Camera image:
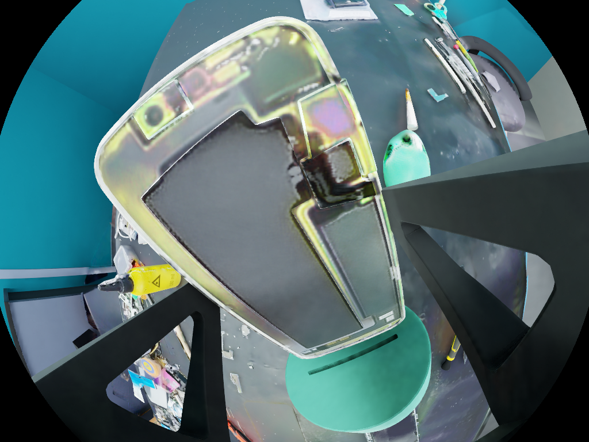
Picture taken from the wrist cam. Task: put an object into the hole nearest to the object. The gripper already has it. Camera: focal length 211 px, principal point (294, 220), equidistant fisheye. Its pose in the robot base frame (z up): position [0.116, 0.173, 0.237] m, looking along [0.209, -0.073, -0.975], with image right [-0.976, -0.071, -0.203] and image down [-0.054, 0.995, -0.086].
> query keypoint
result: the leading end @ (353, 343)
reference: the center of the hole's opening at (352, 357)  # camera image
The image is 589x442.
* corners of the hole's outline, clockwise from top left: (307, 371), (396, 333), (398, 337), (308, 375)
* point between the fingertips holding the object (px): (287, 254)
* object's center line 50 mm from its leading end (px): (332, 316)
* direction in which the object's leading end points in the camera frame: [0.43, 0.73, 0.54]
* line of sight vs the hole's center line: 28 deg
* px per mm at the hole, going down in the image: 1.1
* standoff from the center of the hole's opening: 24.8 mm
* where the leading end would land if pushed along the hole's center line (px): (363, 355)
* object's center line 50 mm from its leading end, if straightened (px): (325, 305)

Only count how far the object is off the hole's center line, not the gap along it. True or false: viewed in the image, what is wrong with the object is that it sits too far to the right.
True

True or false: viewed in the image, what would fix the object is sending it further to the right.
False

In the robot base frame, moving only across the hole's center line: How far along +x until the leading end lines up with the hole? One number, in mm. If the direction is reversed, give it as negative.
+8.0

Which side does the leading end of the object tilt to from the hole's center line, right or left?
left

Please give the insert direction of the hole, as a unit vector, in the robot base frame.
[-0.44, 0.71, -0.55]

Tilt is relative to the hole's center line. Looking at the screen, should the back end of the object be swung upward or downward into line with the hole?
upward

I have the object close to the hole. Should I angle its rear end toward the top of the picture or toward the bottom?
Top

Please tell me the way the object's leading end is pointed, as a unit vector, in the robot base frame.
[-0.35, 0.65, -0.67]
